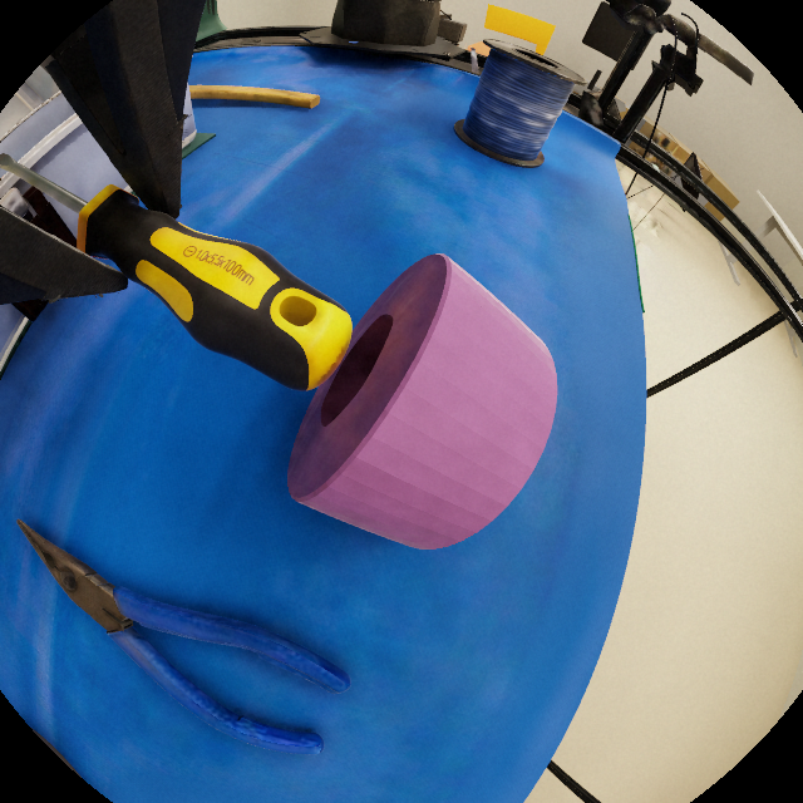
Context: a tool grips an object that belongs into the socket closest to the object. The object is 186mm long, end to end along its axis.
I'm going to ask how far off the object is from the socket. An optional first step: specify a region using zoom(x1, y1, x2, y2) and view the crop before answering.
zoom(40, 90, 530, 580)
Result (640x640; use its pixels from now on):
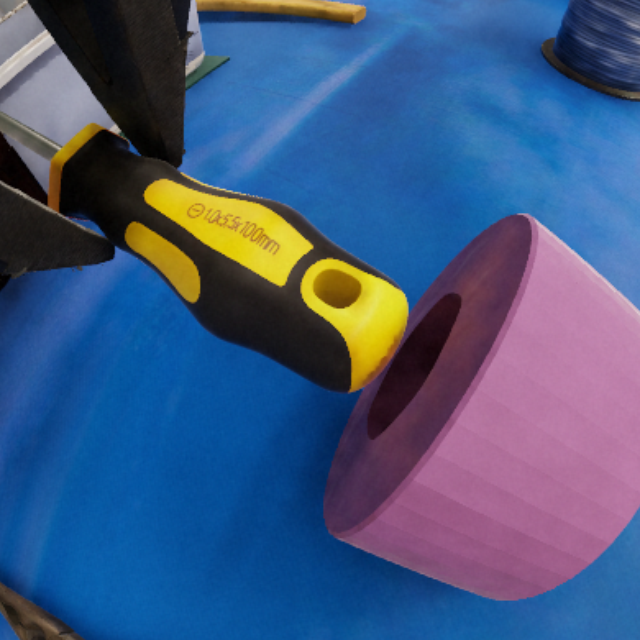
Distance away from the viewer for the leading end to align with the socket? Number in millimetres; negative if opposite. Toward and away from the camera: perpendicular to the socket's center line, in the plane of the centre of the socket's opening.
-4.0
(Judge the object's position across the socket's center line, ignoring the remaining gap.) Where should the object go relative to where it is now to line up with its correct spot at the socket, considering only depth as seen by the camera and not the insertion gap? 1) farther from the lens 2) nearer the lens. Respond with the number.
2
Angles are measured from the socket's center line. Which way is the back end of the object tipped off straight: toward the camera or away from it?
The back end is tipped away from the camera.
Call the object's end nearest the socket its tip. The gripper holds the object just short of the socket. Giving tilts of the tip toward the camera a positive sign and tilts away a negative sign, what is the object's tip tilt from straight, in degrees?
+9°
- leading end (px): (393, 355)
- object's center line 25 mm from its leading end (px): (281, 287)
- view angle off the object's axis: 89°
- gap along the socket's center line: 2.5 mm
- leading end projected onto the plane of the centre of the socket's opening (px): (404, 362)
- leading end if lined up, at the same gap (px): (398, 355)
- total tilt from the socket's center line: 9°
